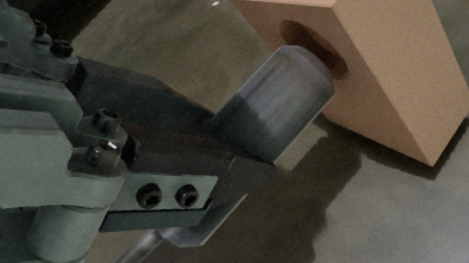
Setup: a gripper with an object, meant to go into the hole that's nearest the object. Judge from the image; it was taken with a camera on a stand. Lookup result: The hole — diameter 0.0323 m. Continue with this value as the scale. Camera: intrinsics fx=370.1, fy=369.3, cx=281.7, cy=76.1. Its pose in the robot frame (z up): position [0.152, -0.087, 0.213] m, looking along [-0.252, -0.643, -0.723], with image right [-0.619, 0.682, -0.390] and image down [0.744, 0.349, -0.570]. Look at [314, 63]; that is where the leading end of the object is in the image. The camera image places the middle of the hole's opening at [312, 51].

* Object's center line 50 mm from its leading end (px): [220, 163]
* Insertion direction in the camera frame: [0.62, -0.74, 0.25]
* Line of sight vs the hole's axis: 69°
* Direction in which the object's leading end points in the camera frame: [0.68, -0.71, 0.17]
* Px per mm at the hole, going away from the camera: 1.0
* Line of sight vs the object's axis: 75°
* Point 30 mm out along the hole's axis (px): [261, 113]
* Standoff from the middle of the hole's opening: 2.2 mm
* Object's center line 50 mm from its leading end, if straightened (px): [227, 170]
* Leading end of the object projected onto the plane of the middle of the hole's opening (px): [317, 59]
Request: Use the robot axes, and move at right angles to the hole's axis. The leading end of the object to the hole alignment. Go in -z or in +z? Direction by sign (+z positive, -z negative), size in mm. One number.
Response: +4.9
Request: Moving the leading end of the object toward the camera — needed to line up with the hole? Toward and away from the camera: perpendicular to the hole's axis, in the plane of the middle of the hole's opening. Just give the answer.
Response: Yes
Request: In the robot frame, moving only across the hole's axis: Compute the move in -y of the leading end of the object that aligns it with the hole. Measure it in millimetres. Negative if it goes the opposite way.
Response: +0.3
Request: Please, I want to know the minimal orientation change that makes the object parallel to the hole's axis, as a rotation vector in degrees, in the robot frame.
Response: [0, -1, 6]
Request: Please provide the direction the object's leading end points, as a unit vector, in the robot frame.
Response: [-0.99, 0.10, 0.02]
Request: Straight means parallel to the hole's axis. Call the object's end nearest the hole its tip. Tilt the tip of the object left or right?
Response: Left
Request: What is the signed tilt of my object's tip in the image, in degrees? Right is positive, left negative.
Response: 4°
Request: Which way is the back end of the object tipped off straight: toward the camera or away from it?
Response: The back end is tipped away from the camera.
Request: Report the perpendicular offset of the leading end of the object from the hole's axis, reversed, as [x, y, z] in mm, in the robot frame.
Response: [0.0, -0.3, 4.9]
